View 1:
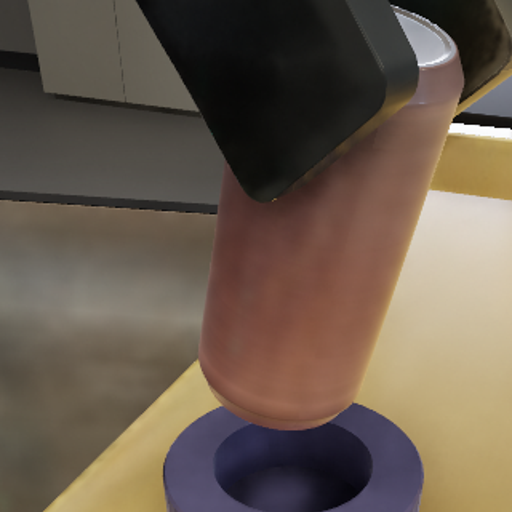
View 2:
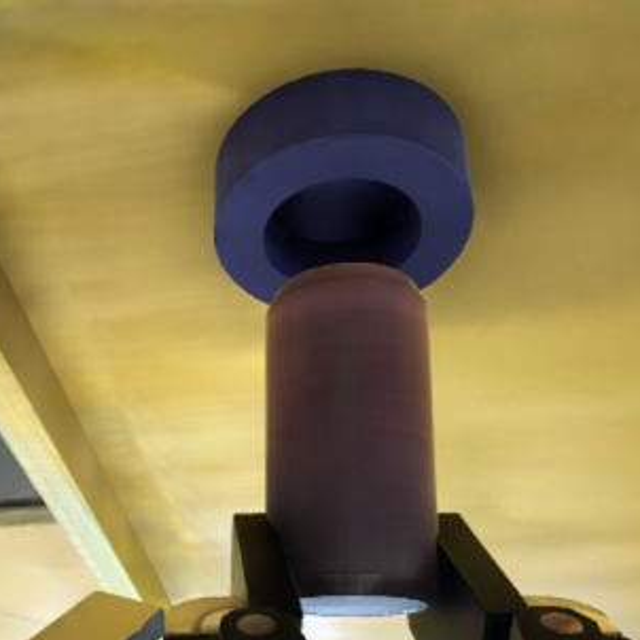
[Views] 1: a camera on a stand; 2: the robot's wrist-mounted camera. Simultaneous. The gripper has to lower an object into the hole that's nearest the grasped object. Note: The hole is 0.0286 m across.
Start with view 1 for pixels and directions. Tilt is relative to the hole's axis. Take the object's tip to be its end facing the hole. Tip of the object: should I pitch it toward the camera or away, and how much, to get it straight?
Toward, 7°
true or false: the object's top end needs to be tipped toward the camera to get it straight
false
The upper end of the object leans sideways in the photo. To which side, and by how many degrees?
Right, 11°
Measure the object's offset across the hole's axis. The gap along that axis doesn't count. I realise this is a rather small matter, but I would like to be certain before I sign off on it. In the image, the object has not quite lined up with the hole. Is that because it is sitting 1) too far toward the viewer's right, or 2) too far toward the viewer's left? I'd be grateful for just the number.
2
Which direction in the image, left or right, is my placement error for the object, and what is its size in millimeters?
Left, 3 mm
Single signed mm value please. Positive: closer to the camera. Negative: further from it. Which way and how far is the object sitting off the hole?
-1
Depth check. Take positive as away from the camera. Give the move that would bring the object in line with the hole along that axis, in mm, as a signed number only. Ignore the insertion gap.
-1
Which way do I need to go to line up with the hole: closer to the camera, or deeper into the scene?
Closer to the camera.
